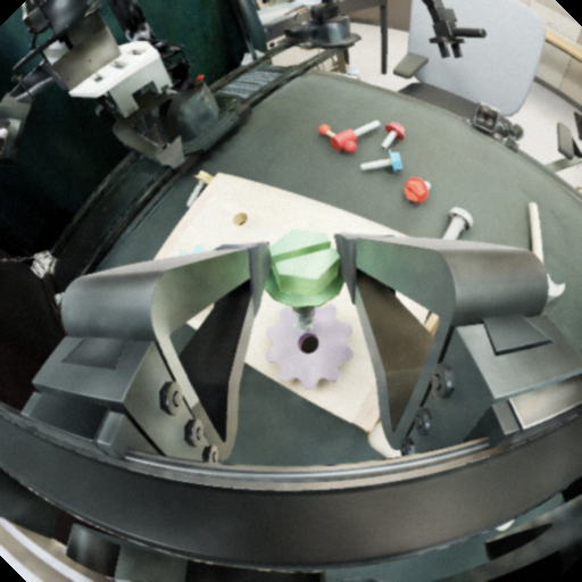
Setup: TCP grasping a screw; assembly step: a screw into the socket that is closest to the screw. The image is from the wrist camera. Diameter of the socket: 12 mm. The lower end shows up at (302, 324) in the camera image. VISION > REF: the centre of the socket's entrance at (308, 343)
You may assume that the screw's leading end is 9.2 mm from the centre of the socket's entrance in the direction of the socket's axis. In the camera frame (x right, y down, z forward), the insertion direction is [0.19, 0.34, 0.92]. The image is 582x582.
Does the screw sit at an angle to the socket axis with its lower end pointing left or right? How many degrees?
left, 8 degrees
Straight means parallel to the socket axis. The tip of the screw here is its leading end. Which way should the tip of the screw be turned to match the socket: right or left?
Right
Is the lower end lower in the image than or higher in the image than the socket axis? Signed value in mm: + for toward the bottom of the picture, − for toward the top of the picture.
-8.9
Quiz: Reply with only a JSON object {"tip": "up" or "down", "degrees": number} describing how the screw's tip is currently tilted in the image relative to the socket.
{"tip": "down", "degrees": 15}
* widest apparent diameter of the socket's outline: 21 px
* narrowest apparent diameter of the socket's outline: 20 px
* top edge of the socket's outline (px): (308, 333)
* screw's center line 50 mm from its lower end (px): (302, 265)
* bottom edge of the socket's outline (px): (308, 353)
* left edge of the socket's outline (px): (297, 343)
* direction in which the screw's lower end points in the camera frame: [0.04, 0.58, 0.82]
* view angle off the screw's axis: 28 degrees
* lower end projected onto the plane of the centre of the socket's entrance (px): (304, 328)
